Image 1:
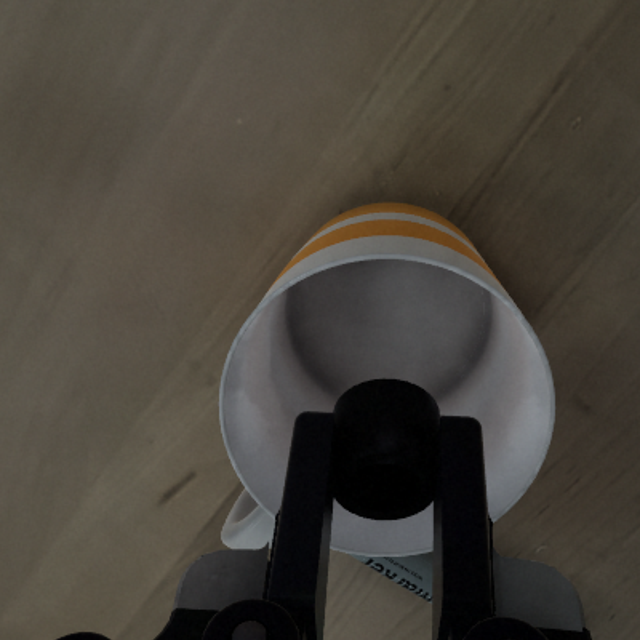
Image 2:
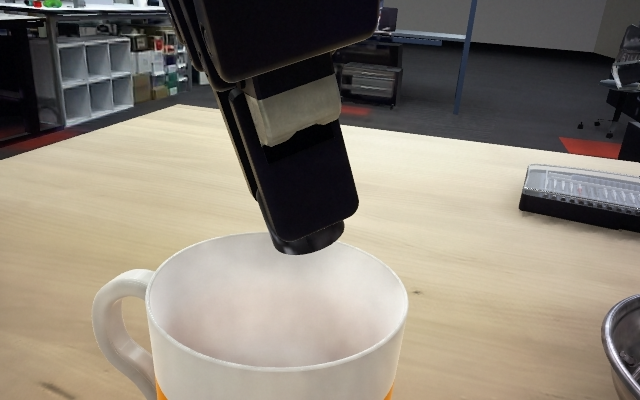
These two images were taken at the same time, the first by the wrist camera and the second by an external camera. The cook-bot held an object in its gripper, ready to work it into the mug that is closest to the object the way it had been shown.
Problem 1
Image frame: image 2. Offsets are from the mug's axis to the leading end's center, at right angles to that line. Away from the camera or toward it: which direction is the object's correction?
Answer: Toward the camera.
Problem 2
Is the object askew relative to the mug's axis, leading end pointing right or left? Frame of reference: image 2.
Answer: right
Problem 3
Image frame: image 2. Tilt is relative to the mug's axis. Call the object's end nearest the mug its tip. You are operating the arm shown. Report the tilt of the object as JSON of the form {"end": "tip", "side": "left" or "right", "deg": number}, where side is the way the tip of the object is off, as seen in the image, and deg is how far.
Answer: {"end": "tip", "side": "right", "deg": 19}
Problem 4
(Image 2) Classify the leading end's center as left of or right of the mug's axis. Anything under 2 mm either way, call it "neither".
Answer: right
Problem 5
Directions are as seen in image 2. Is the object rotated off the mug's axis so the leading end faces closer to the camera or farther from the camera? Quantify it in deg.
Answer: farther, 6°
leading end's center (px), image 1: (386, 417)
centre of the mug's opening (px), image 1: (385, 418)
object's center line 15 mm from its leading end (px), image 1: (384, 479)
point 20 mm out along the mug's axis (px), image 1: (385, 464)
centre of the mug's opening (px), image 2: (280, 285)
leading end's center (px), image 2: (308, 233)
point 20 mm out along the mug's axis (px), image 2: (283, 220)
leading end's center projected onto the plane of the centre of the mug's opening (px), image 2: (305, 281)
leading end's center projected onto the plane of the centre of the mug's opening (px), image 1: (386, 386)
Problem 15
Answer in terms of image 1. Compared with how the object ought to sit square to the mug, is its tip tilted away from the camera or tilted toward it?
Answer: Toward it
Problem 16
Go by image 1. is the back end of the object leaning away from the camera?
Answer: yes
